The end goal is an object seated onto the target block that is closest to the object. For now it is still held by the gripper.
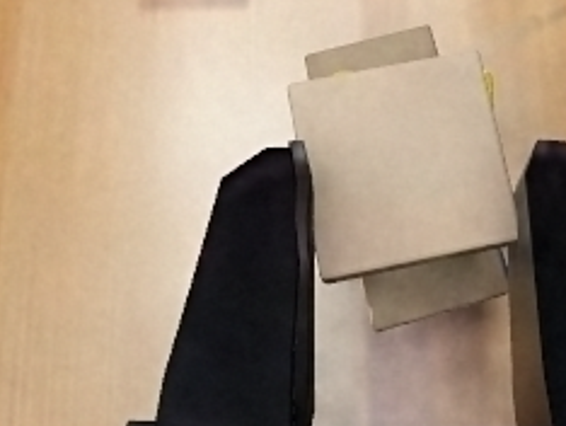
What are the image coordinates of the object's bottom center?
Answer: [398, 174]
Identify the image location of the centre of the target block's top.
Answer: [414, 144]
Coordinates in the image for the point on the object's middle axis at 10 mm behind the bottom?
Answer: [401, 164]
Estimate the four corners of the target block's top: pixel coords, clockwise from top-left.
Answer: [332, 69], [493, 68], [501, 221], [331, 224]
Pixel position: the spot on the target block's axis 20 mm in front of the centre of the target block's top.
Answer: [423, 116]
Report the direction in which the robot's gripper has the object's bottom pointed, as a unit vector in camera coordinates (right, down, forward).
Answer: [-0.07, 0.28, 0.96]
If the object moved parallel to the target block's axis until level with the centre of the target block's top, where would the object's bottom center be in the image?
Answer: [394, 189]
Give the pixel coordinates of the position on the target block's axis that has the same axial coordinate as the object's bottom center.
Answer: [420, 126]
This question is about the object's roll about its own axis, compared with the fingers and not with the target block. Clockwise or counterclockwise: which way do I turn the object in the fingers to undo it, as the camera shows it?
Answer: clockwise
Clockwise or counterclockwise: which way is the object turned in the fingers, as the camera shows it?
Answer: counterclockwise
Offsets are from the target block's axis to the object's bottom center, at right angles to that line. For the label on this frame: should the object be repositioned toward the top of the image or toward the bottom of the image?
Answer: Top
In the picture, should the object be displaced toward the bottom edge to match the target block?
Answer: No
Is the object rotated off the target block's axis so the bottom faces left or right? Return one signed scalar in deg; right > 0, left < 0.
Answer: -0.3
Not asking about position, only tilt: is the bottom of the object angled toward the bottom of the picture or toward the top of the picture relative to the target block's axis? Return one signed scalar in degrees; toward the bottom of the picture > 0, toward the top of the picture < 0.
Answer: -1.5
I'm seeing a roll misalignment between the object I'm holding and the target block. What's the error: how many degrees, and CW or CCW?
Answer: 10.6° CCW
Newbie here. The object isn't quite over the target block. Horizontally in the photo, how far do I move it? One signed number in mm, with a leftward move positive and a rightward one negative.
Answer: -3.6 mm
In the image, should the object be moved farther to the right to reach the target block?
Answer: Yes
